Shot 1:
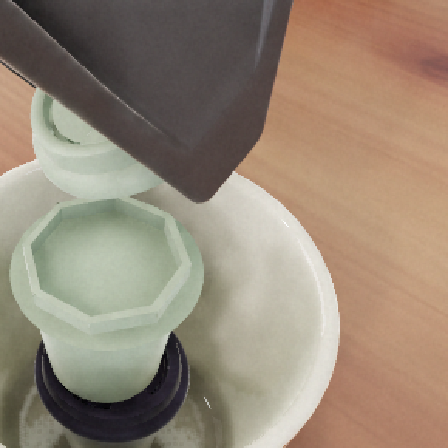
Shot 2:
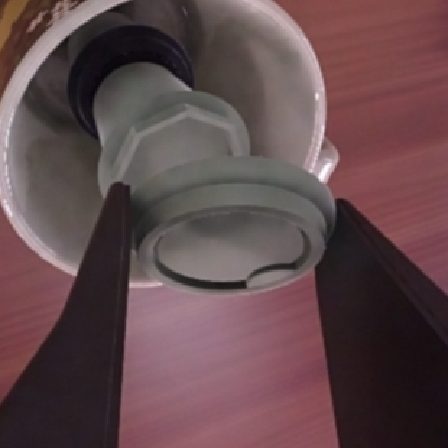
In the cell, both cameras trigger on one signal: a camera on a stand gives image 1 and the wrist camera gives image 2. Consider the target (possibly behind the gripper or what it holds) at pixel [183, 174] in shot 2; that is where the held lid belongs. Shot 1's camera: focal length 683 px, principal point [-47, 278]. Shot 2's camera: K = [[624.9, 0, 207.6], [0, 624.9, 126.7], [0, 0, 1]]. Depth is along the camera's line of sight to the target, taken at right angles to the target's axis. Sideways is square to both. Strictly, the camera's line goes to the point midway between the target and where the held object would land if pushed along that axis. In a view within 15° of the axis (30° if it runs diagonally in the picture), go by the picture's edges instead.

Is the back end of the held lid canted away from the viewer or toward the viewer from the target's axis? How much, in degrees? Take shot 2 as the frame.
Away, 14°

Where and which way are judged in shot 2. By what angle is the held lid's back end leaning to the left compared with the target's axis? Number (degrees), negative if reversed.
26

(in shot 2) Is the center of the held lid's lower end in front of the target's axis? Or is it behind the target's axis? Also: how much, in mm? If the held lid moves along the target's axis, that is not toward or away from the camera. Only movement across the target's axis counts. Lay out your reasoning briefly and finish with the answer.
Shot 2: leading end at [228, 218], target at [183, 174]
Shot 1: leading end at [140, 100], target at [104, 253]
Let g be the gap along the axis, d the offset away from shot 2's camera, and s the offset to the right in shot 2
s ≈ 2.5 mm
In shot 2 it looks 10.6 mm out along the axis: 0.59 g + 0.81 d - 0.01 s = 10.6
In shot 1 it looks 23.4 mm out along the axis: 0.6 g - 0.74 d - 0.29 s = 23.4
Solving: g = 29.7 mm, d = -8.5 mm
Final answer: In front, 8.5 mm
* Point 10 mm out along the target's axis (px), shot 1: [104, 218]
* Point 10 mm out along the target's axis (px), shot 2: [199, 198]
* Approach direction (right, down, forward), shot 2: [-0.35, -0.43, 0.83]
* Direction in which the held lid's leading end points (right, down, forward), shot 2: [-0.04, -0.77, 0.64]
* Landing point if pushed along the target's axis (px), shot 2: [175, 140]
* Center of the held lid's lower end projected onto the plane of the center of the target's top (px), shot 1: [133, 223]
